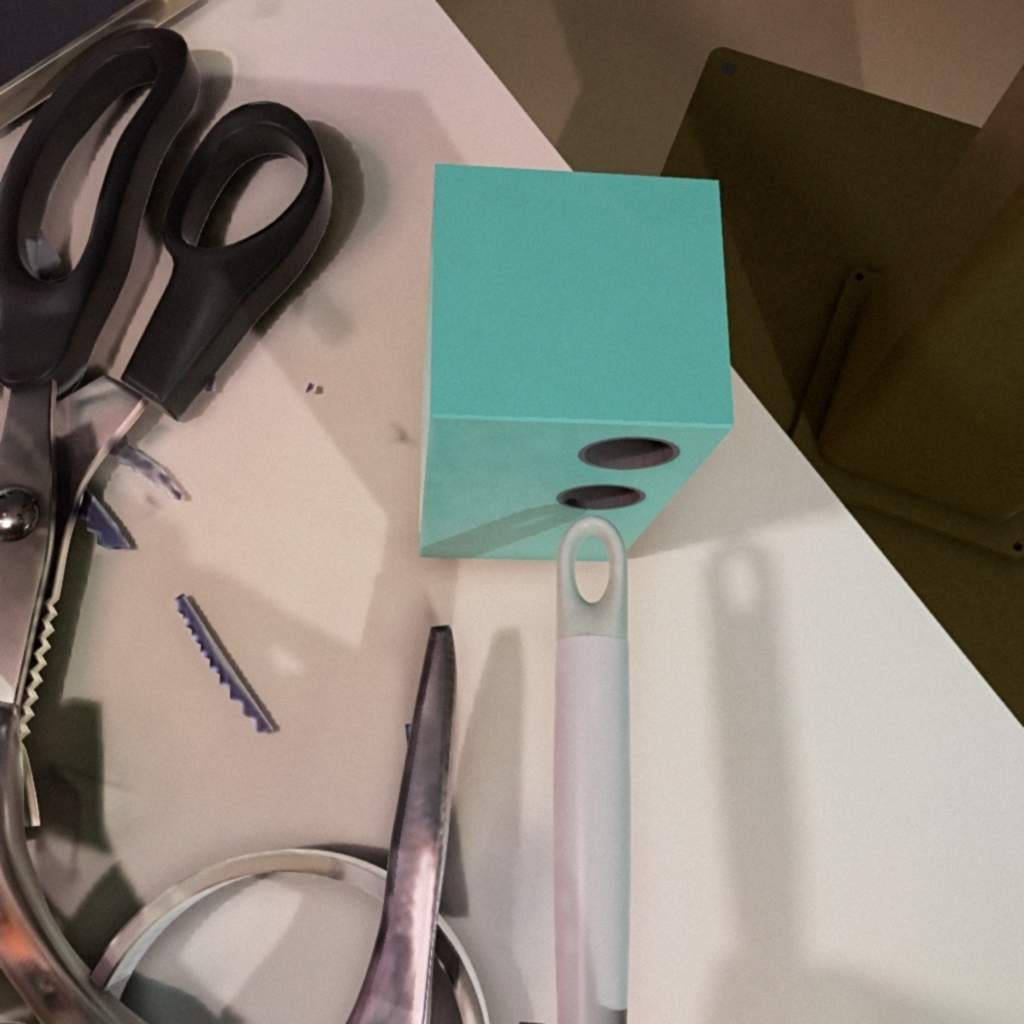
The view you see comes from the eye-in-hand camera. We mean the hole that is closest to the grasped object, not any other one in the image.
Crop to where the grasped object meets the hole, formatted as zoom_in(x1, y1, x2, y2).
zoom_in(330, 390, 730, 790)
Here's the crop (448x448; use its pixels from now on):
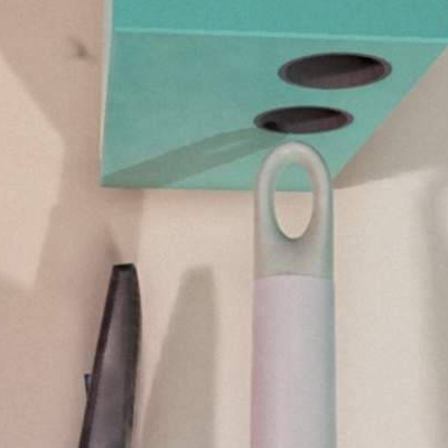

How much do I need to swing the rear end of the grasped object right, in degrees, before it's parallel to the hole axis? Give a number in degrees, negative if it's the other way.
1.1

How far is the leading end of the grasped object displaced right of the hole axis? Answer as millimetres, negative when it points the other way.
-1.8

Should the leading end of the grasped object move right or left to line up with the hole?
Right

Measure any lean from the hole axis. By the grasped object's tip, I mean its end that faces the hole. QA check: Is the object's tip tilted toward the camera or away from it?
The tip is tilted 3.7° away from the camera.

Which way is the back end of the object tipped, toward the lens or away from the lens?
Toward the lens
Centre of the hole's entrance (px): (303,120)
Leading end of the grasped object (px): (293,142)
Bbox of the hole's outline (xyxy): [258, 107, 348, 132]
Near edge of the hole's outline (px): (303,107)
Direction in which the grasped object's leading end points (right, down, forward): [0.02, -0.94, 0.33]
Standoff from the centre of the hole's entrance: 3.8 mm
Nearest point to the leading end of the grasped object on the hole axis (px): (303,141)
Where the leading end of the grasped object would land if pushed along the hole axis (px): (292,121)
